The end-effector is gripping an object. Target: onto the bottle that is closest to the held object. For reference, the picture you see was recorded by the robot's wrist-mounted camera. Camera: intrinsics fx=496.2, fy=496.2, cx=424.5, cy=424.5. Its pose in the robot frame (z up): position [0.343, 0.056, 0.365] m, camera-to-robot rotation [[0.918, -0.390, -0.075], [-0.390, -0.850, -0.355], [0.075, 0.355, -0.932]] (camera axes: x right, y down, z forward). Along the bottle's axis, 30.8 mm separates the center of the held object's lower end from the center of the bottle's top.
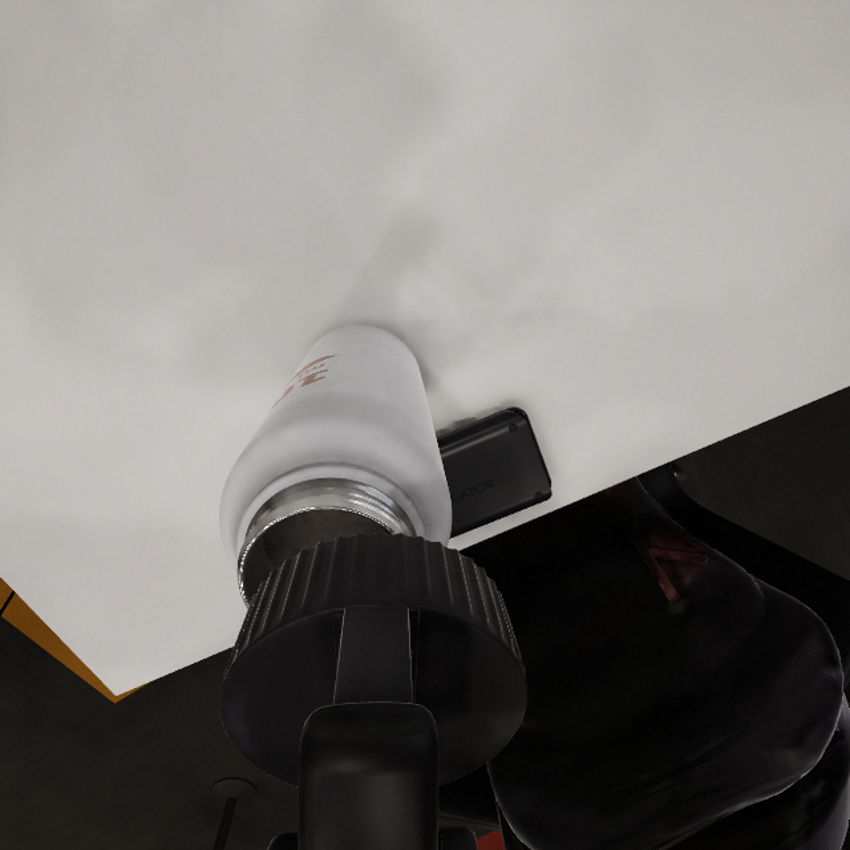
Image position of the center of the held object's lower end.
(378, 632)
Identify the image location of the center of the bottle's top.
(328, 583)
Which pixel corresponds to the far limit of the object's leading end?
(368, 713)
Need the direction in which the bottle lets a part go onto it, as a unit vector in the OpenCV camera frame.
[-0.07, -0.35, 0.93]
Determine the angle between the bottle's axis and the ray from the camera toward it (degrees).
38.6
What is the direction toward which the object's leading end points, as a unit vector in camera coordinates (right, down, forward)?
[-0.06, -0.46, 0.89]
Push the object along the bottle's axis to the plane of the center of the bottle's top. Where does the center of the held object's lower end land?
(380, 561)
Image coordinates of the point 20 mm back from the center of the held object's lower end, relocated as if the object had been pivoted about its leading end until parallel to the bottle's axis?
(377, 698)
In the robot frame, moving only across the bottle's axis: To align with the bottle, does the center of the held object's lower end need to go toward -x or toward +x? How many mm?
19 mm -x
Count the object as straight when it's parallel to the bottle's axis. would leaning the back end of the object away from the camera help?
no
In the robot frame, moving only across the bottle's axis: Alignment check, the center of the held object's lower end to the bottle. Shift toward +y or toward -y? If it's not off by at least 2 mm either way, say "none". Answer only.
none
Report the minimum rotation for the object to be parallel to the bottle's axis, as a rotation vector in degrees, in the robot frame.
[-6, 3, 0]
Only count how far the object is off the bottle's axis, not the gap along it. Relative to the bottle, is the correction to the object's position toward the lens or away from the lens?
Away from the lens
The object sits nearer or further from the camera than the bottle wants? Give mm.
Nearer, 10 mm.
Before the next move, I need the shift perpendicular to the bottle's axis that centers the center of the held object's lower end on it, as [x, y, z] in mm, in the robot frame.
[-18.6, -0.3, 0.0]
